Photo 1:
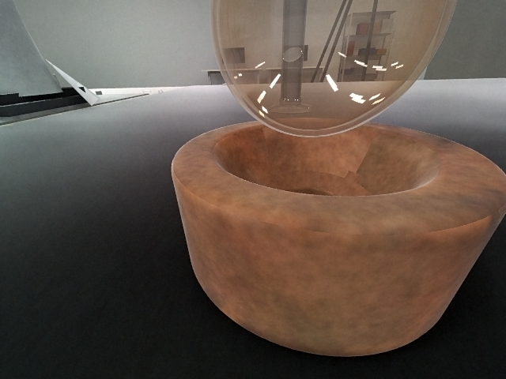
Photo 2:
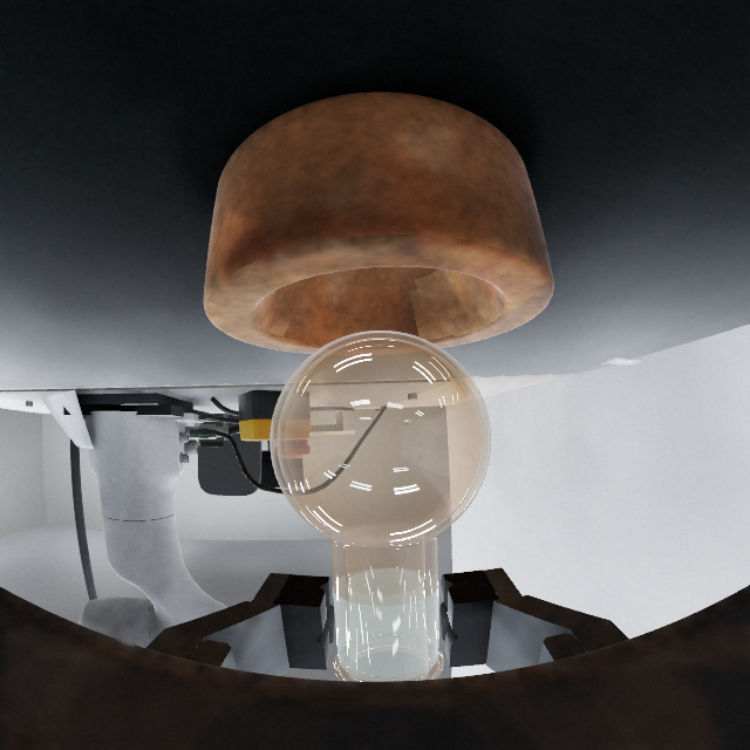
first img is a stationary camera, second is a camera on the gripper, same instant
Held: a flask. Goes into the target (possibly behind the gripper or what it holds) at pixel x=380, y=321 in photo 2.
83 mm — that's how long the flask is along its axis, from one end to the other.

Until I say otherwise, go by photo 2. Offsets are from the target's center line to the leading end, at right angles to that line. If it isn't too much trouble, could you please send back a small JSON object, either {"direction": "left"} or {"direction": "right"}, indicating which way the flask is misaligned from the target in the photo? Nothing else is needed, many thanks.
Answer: {"direction": "left"}
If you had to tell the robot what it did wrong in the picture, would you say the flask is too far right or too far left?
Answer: I'd say it's too far left.
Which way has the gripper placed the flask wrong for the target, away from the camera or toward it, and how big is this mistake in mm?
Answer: Away from the camera, 2.4 mm.
